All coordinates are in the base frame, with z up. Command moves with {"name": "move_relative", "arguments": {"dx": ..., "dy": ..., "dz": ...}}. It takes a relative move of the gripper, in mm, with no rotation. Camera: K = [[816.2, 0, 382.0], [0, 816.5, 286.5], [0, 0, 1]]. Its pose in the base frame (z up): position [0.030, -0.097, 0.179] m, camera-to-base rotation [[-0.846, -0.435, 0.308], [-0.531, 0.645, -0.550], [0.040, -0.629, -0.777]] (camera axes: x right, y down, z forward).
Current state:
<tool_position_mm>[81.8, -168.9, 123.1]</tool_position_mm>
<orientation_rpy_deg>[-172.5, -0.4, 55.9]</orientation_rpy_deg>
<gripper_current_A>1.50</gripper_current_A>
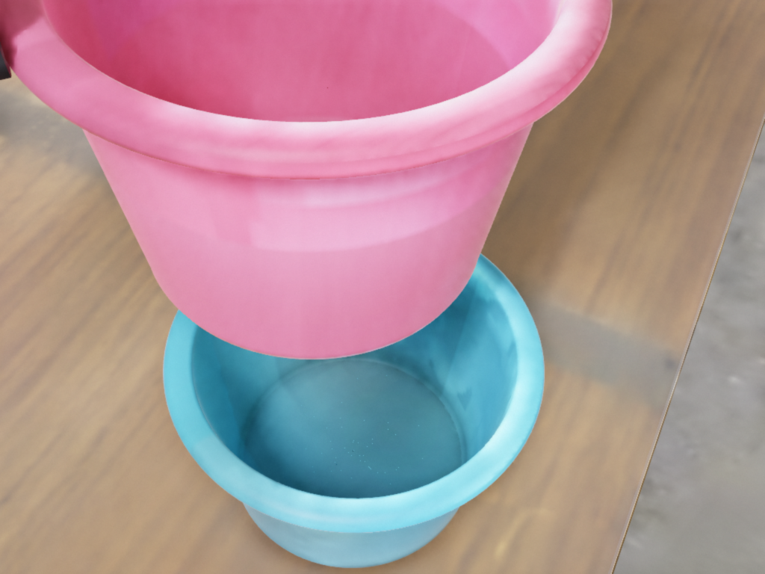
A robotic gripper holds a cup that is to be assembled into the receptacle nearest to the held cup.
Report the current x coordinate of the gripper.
81.8 mm
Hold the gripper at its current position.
{"name": "move_relative", "arguments": {"dx": 0.0, "dy": 0.0, "dz": 0.0}}
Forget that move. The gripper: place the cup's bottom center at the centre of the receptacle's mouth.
{"name": "move_relative", "arguments": {"dx": -4.0, "dy": -6.5, "dz": -37.1}}
